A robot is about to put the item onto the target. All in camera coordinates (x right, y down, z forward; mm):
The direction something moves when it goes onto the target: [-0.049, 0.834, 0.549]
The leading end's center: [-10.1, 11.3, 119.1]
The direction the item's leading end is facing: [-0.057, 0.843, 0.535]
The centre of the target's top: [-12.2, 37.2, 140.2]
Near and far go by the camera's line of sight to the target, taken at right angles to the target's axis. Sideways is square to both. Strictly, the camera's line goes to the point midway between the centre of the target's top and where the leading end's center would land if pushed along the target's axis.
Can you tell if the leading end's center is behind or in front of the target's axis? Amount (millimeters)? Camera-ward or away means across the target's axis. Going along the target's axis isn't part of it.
In front, 3.3 mm
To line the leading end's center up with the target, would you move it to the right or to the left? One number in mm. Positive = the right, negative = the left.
-0.2
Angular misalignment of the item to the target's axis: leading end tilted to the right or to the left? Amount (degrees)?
Left, 1°
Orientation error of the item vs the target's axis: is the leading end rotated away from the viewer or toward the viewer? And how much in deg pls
Toward, 1°
